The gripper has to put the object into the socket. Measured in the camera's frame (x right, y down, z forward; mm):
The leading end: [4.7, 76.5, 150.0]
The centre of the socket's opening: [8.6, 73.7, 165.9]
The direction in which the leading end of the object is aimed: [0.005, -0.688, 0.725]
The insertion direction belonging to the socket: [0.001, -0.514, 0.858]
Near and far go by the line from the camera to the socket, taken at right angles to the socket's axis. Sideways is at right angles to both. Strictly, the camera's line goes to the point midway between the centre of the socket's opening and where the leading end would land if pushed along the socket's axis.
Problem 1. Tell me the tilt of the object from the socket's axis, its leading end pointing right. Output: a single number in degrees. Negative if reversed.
1
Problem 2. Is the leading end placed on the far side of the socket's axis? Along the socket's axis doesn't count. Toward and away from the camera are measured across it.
no
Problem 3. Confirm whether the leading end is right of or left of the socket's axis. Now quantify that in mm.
left, 3.7 mm
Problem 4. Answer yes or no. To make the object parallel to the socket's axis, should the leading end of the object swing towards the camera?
no
